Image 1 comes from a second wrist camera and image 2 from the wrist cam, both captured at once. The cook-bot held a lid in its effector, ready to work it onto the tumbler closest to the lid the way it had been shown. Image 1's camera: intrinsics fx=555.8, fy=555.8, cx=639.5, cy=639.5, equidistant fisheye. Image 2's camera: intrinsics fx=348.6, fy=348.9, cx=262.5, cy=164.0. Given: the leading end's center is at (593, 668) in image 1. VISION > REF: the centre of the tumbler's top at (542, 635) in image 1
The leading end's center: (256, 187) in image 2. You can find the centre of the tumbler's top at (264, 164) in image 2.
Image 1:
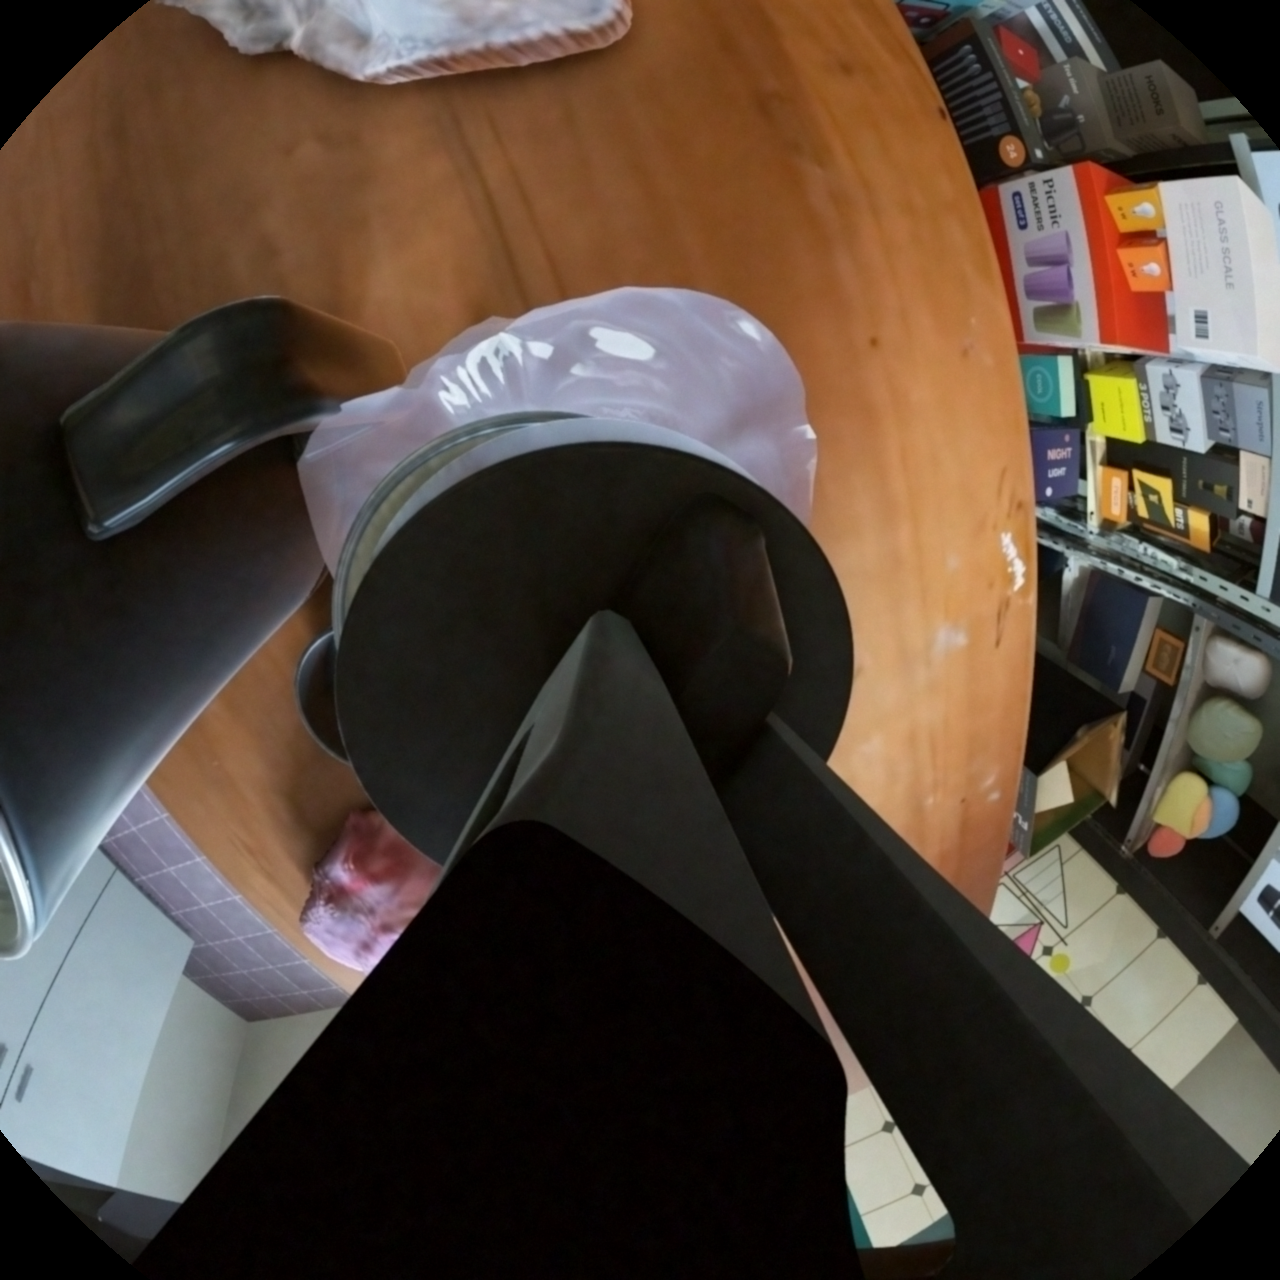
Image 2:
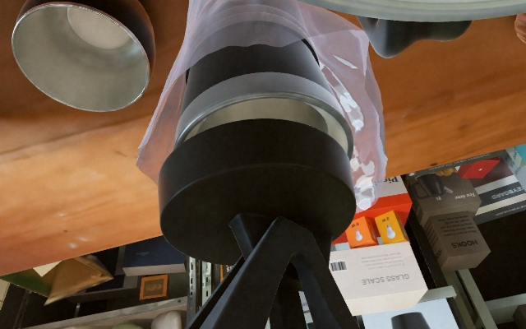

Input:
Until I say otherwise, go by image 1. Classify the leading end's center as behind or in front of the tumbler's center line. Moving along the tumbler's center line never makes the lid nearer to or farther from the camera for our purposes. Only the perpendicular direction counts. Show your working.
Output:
Image 1: leading end at (593, 668), tumbler at (542, 635)
Image 2: leading end at (256, 187), tumbler at (264, 164)
Let g be the gap along the axis, d the offset away from image 1's camera, and s the offset to the right in image 1
s ≈ 7.2 mm
In image 1 it looks 5.3 mm out along the axis: 0.39 g + 0.91 d - 0.1 s = 5.3
In image 2 it looks 8.4 mm out along the axis: 0.78 g - 0.02 d + 0.63 s = 8.4
Solving: g = 5.1 mm, d = 4.4 mm
Answer: behind
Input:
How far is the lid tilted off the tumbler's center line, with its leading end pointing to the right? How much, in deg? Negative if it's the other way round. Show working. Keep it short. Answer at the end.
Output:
Leading end at (593, 668)
10 mm back along its center line: (601, 700)
If it were straight, that would be at (601, 700)
The difference has a component of 0.1 px to the left
At about 7.23 px/mm, that's 0.1 / 7.23 = 0.0 mm
Its back end leans asin(0.0 / 10) = 0° that way
Answer: 0
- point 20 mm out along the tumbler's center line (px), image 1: (545, 698)
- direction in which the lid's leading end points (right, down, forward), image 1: [-0.18, -0.40, 0.90]
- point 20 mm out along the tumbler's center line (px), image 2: (270, 208)
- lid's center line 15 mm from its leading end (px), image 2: (259, 220)
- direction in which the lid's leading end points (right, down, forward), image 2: [-0.10, -0.77, 0.63]
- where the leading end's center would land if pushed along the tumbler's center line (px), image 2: (254, 177)
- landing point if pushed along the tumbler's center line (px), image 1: (590, 654)
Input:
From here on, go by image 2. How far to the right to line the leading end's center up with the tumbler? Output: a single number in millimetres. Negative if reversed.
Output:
4.5
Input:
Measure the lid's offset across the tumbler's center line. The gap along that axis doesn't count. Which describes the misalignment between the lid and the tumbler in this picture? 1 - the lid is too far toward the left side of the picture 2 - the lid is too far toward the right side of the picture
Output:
1
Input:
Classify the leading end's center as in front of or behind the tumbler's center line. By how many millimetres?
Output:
7.2 mm behind
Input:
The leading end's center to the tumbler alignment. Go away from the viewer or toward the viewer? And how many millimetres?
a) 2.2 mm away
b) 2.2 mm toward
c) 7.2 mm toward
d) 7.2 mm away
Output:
c
